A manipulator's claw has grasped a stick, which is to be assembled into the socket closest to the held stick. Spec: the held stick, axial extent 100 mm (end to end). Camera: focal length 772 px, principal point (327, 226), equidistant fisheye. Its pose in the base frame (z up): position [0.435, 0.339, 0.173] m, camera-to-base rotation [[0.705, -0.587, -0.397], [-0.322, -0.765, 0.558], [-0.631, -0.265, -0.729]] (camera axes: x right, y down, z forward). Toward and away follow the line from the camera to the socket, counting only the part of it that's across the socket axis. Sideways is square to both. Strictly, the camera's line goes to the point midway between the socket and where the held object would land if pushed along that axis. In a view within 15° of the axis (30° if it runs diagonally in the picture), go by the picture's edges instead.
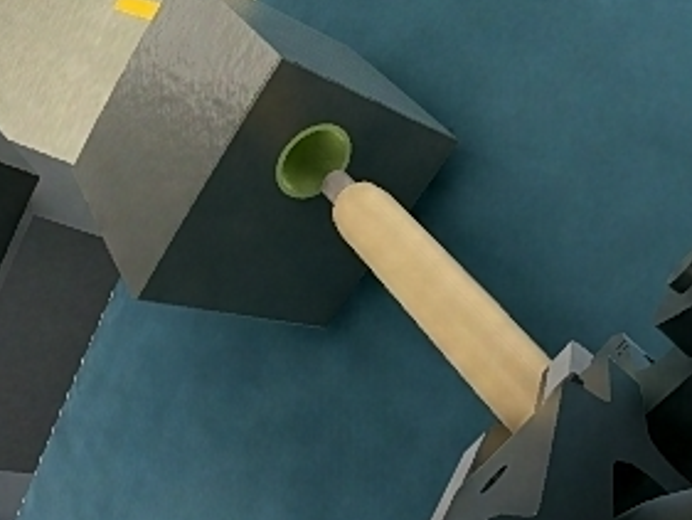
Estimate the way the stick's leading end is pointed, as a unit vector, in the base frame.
[-0.25, 0.97, 0.07]

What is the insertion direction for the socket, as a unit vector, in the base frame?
[-0.26, 0.97, 0.00]

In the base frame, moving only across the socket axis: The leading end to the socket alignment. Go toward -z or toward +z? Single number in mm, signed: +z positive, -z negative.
2

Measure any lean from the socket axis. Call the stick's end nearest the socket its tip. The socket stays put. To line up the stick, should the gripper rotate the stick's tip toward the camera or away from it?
Rotate the tip 4° away from the camera.

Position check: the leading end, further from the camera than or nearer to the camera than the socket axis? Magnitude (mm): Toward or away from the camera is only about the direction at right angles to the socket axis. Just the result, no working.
further, 2 mm

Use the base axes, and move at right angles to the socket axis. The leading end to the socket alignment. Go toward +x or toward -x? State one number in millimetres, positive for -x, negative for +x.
0

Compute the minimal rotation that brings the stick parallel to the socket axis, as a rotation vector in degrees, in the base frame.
[-4, -1, 0]
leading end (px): (331, 179)
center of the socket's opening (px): (314, 162)
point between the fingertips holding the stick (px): (566, 451)
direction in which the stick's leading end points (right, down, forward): [-0.53, -0.61, 0.59]
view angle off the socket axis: 46°
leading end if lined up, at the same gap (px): (325, 174)
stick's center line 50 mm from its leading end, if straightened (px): (479, 345)
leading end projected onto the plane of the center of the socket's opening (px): (320, 167)
